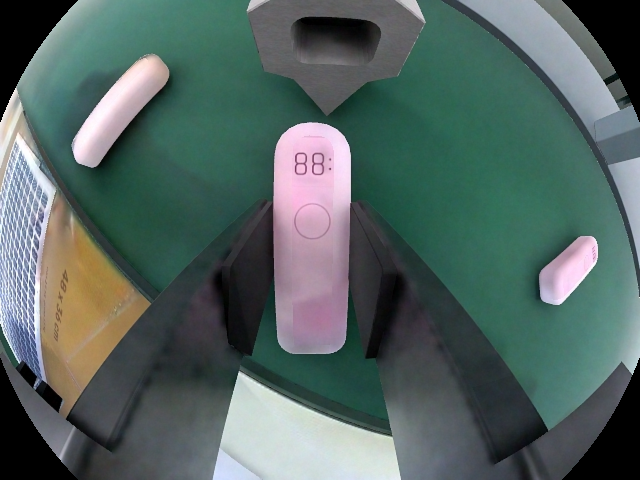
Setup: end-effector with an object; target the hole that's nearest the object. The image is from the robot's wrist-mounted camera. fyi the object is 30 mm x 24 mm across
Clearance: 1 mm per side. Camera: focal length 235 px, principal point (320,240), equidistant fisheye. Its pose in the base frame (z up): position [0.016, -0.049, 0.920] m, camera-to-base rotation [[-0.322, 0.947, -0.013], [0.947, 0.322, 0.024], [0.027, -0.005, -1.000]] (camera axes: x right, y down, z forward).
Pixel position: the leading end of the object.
(312,128)

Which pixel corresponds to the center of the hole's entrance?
(334,42)

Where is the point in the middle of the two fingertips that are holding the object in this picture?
(311,234)

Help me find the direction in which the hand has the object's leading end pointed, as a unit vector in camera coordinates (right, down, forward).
[0.01, -0.99, -0.11]

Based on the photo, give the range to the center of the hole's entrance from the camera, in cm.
9.7 cm

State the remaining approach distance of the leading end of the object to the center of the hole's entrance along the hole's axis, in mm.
25 mm

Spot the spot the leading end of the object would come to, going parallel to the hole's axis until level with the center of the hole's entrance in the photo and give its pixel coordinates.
(313,83)

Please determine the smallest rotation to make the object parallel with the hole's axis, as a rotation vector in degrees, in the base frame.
[2, -6, 0]

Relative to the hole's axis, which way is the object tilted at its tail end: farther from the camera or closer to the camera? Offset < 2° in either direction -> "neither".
Farther

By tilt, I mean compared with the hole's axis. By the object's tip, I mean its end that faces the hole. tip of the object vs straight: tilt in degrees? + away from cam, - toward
-6°

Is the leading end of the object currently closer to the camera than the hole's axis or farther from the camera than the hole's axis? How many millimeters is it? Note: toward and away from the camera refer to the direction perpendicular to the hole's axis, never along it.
Farther, 27 mm

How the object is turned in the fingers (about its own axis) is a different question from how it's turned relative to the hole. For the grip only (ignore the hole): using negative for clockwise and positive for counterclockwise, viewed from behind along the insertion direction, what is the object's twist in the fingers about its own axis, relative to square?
-2°

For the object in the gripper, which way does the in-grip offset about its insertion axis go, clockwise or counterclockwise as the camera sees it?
clockwise

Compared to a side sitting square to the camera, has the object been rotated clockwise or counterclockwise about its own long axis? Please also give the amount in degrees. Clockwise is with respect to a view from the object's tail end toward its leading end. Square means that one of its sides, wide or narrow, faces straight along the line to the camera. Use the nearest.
Clockwise, 1°

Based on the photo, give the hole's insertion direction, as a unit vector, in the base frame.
[-0.95, -0.32, 0.00]

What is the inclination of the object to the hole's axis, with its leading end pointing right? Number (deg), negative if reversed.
0

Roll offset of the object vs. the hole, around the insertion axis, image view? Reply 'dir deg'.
cw 2

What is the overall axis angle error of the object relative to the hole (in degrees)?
6°
